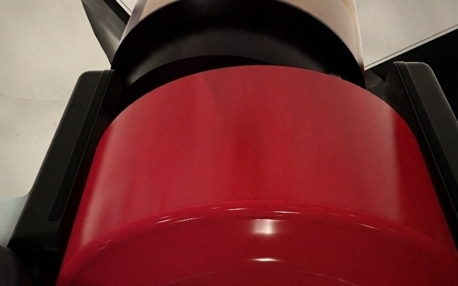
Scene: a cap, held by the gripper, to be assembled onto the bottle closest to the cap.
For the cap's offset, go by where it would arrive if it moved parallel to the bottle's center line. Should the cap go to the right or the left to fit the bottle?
It should go to the left.
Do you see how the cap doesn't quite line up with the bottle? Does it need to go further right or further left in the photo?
It needs to go further left.
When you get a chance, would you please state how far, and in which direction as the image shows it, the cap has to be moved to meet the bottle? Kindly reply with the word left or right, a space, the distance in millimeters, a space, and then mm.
left 5.1 mm
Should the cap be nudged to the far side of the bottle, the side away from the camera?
Yes
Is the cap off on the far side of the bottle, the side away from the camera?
No
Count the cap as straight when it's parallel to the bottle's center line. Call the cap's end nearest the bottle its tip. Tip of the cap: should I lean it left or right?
Right.
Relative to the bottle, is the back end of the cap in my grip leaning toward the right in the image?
Yes
